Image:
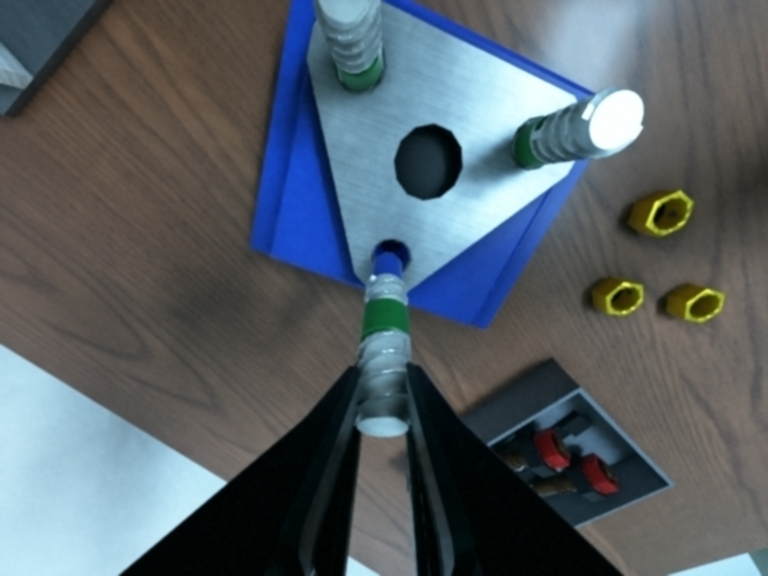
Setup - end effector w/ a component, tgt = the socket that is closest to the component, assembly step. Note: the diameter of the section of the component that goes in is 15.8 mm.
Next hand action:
Swing the component's back end 19° towards the camera, pivoting on its leading end. Move the component 2.3 mm right. Then guide it straight in.
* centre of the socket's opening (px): [391, 257]
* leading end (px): [387, 262]
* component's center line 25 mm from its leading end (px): [386, 292]
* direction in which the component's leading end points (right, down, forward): [0.03, -0.66, 0.75]
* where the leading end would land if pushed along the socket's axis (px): [387, 259]
